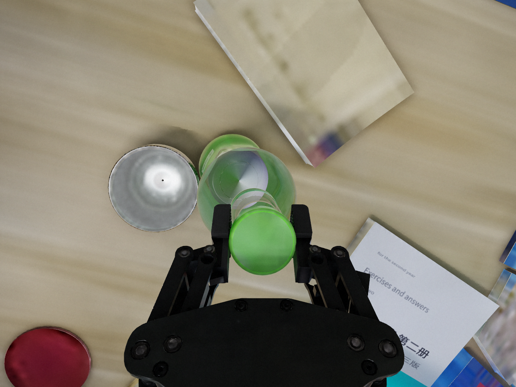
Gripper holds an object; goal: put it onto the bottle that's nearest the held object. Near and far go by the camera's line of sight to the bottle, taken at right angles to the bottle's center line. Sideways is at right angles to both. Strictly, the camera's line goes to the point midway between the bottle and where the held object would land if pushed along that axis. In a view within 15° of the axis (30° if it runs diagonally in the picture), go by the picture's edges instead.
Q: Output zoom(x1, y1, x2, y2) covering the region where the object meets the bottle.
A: zoom(190, 170, 330, 310)
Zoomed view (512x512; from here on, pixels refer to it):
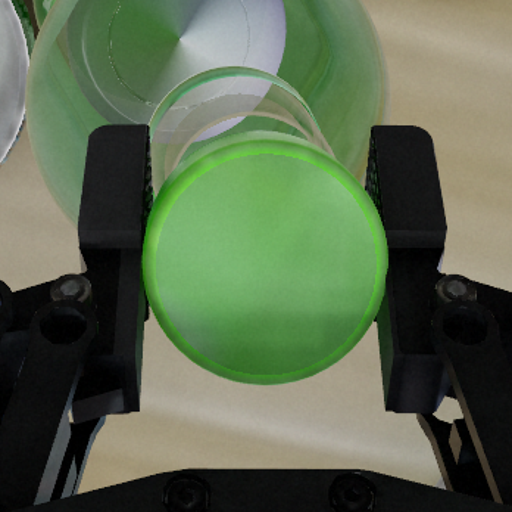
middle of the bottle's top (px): (251, 193)
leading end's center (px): (259, 244)
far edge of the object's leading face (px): (300, 351)
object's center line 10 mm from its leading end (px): (261, 254)
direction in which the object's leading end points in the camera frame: [-0.01, 0.01, 1.00]
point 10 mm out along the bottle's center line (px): (259, 215)
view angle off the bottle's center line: 17°
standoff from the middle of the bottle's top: 5.7 mm
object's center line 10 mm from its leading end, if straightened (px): (269, 270)
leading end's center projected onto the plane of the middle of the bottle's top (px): (254, 231)
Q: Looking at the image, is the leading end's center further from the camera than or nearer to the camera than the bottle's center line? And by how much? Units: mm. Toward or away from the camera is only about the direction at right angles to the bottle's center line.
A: 5.3 mm further
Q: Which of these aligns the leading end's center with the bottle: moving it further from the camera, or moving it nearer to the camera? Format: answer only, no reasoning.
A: nearer
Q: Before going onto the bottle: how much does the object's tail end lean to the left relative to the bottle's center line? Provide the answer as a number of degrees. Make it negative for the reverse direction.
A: 1
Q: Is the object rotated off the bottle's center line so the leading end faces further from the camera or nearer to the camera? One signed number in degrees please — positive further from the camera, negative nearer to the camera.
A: 13
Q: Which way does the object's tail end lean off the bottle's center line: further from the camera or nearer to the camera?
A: nearer
